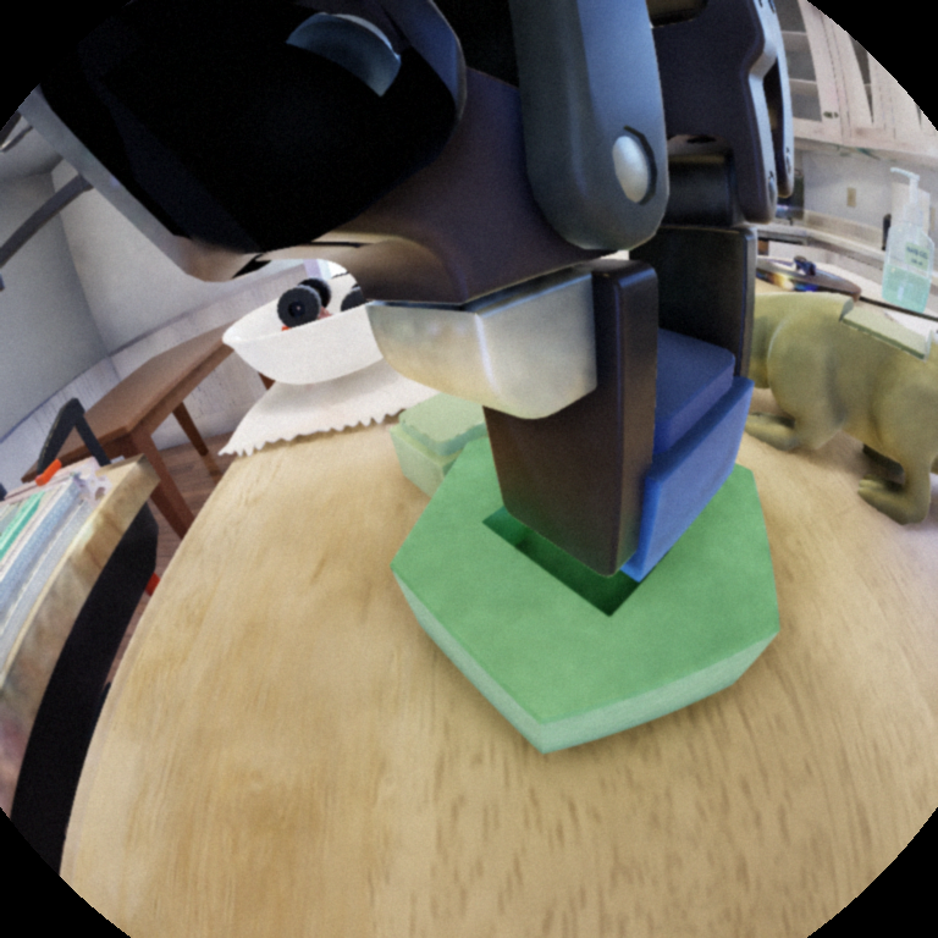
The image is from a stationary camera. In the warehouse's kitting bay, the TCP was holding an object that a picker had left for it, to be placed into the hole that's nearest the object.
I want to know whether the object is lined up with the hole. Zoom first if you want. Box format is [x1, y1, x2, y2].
[380, 260, 880, 760]
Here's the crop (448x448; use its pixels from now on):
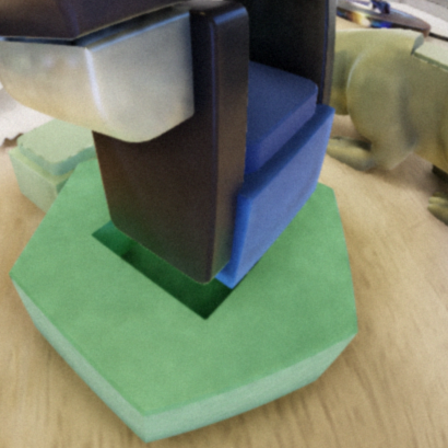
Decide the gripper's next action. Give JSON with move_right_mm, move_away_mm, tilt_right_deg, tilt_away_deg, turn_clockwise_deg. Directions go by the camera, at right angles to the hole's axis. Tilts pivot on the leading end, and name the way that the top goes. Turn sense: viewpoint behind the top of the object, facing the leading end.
{"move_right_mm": -4.1, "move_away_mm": 0.6, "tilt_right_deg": 0, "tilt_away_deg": 2, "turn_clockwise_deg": -2}
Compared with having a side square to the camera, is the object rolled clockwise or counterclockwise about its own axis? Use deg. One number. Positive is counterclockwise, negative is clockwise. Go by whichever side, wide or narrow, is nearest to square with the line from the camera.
-33
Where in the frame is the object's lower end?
(215, 195)
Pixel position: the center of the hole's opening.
(193, 229)
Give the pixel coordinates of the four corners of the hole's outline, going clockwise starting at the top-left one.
(90, 234), (183, 167), (289, 221), (205, 320)
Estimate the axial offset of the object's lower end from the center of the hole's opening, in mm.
10.7
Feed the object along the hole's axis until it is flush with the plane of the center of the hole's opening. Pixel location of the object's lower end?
(211, 232)
